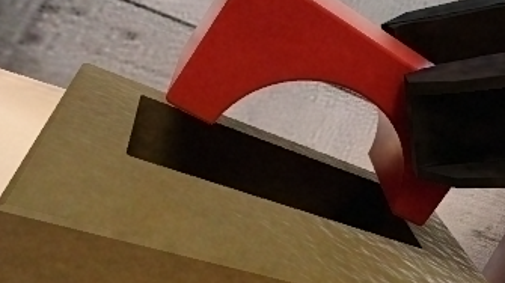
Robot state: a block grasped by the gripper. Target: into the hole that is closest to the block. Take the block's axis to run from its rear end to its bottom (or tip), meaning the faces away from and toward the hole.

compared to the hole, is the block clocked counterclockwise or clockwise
clockwise
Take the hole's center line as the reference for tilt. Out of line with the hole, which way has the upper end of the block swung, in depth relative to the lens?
Toward the lens
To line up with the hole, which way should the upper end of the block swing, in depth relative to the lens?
Away from the lens
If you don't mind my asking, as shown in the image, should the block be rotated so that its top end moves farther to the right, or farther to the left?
Its top end should move 6° farther to the left.
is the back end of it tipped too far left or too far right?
right
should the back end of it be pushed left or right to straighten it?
left
